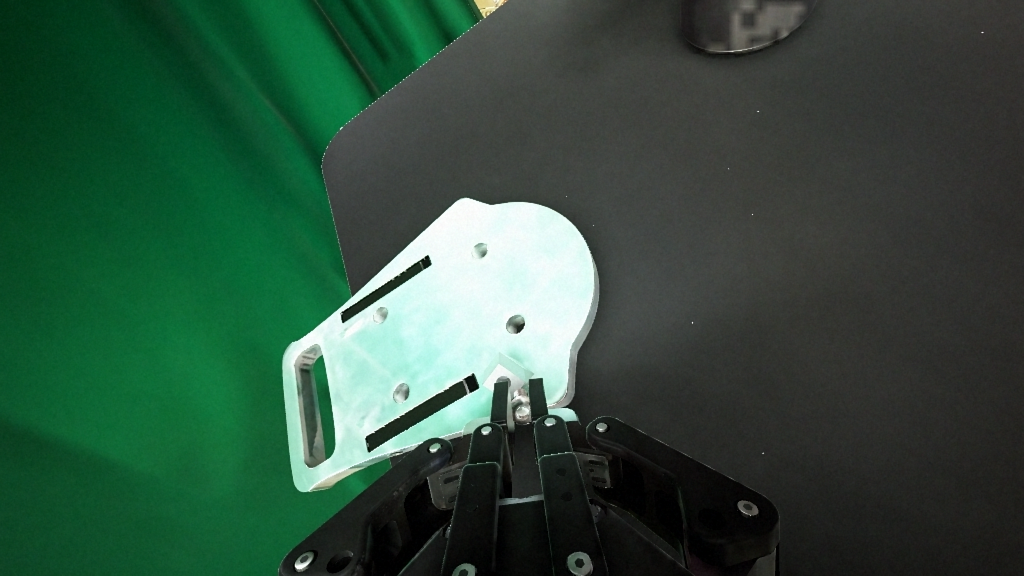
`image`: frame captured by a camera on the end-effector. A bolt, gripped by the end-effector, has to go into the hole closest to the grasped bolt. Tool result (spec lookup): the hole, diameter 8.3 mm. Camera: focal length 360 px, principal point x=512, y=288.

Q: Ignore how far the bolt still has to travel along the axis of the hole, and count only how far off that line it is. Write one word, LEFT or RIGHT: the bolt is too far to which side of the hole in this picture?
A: RIGHT
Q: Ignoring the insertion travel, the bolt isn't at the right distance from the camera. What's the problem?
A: It's too far from the camera.
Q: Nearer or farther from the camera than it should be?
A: farther
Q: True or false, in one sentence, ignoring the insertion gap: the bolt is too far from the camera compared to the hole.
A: True, it is too far from the camera.
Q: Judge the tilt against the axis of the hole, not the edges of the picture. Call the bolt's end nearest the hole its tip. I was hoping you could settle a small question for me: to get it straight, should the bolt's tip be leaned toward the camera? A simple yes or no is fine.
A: Yes
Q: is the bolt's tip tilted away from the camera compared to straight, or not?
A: yes
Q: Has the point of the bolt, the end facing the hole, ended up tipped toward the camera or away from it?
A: Away from it
